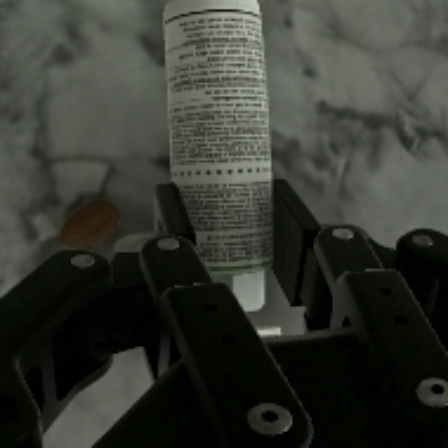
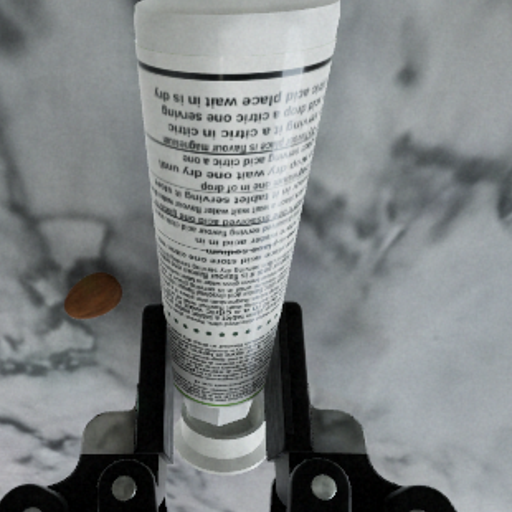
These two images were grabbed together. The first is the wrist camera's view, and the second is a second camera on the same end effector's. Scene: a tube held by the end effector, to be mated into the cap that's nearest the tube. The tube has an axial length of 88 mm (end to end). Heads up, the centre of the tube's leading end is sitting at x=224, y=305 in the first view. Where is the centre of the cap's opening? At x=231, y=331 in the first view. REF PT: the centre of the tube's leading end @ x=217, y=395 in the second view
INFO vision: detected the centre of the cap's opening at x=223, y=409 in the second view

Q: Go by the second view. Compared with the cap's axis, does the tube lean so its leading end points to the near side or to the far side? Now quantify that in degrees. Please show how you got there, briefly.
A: If it were straight, the tube would be seen about 51° from end-on
It's seen about 38° from end-on
Its tail end leans 51 - 38 = 13° to the near side, so its leading end points to the far side
Answer: Far side, 13 degrees
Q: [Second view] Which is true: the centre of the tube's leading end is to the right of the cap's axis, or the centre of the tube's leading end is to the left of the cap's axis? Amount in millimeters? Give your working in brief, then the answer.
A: Leading end at x=217, y=395, cap at x=223, y=409
Gap along the axis ≈ 7.7 mm
Pushed straight in, it lands at x=217, y=413
Its miss has a component of 5.8 px left
Scale that way ≈ 2.99 px/mm
Offset = 5.8 / 2.99 = 1.9 mm
Answer: Left, 1.9 mm
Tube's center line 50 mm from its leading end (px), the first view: x=219, y=133
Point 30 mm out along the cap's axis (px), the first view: x=225, y=230
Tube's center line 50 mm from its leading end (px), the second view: x=224, y=252
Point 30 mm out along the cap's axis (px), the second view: x=226, y=330
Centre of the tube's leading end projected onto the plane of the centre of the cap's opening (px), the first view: x=226, y=331
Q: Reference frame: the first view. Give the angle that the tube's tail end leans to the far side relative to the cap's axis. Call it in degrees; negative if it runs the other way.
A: -13
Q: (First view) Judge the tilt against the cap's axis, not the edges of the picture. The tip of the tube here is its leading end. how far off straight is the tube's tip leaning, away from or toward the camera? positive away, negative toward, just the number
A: +13°
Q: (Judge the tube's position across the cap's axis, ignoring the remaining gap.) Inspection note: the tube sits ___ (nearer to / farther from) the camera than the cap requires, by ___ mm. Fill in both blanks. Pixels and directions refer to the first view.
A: Nearer to, 2.2 mm
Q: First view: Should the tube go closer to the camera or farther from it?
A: Farther
